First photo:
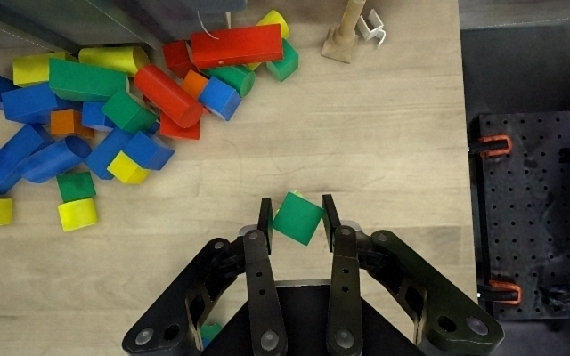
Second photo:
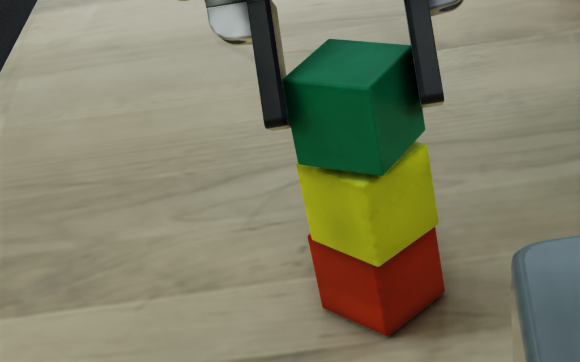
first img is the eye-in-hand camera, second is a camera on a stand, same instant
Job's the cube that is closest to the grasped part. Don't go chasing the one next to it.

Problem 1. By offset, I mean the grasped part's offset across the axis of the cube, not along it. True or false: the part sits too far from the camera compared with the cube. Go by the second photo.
False

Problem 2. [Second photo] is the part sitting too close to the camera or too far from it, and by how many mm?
too close to the camera, 2 mm

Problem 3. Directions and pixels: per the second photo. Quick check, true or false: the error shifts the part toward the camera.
True

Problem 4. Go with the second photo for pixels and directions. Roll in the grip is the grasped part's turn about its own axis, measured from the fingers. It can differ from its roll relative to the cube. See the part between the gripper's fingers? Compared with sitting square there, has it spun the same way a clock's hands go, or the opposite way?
It has spun the same way as a clock's hands, by 30°.

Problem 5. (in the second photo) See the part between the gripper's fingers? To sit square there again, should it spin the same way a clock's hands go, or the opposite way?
It should spin the opposite way to a clock's hands, by 30°.

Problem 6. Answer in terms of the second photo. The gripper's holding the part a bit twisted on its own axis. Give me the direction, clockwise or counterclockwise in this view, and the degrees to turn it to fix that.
Counterclockwise, 30°

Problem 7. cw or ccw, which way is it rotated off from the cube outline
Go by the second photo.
ccw

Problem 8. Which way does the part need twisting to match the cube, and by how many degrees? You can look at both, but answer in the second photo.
Clockwise, 16°

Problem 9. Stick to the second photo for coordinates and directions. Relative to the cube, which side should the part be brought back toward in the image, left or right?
Left

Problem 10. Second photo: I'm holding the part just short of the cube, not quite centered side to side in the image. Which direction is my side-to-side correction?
Leftward.
